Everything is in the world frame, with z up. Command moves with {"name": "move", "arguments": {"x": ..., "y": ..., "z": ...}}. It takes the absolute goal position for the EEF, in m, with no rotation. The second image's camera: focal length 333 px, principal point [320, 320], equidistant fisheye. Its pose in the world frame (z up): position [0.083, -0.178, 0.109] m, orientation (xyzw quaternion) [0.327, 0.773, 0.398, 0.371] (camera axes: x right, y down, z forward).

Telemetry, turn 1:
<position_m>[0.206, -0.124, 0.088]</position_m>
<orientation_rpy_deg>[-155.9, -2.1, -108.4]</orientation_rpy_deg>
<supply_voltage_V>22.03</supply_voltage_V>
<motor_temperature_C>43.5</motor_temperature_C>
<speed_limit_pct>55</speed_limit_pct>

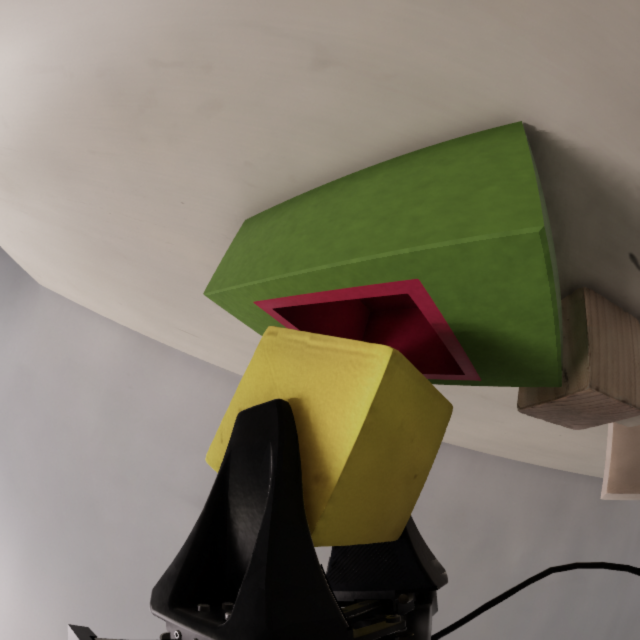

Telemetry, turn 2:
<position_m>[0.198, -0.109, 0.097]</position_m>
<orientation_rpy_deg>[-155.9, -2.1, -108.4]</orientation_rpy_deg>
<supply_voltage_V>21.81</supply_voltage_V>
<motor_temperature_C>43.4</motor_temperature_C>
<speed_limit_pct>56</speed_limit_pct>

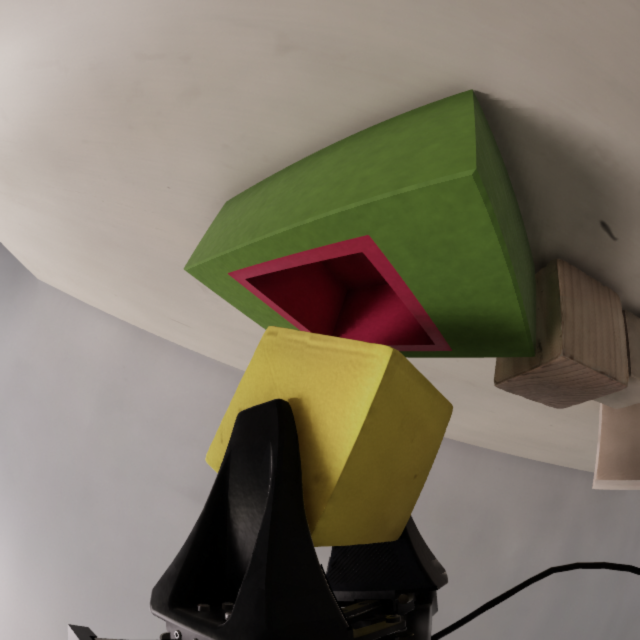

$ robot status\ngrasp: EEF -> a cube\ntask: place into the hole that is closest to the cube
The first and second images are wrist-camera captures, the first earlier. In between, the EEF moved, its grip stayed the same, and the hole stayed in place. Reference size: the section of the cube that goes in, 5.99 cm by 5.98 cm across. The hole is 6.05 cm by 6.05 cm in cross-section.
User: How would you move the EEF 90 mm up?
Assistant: {"name": "move", "arguments": {"x": 0.198, "y": -0.109, "z": 0.187}}
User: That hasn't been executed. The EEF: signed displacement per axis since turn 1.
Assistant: [-0.008, 0.015, 0.009]
